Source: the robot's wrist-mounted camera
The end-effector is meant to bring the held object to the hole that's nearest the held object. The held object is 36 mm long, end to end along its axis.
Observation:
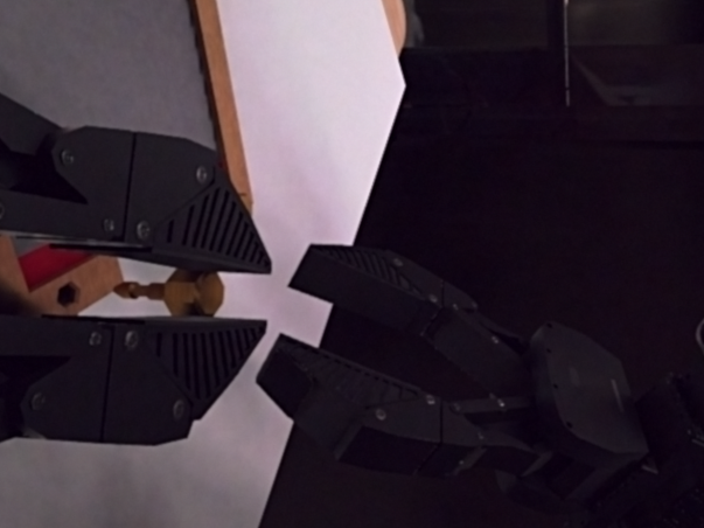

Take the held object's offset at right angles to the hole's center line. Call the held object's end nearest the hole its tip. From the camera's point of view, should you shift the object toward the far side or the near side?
The near side
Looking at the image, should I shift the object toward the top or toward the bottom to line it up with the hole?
Shift it toward the bottom of the image.
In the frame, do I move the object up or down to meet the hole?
down
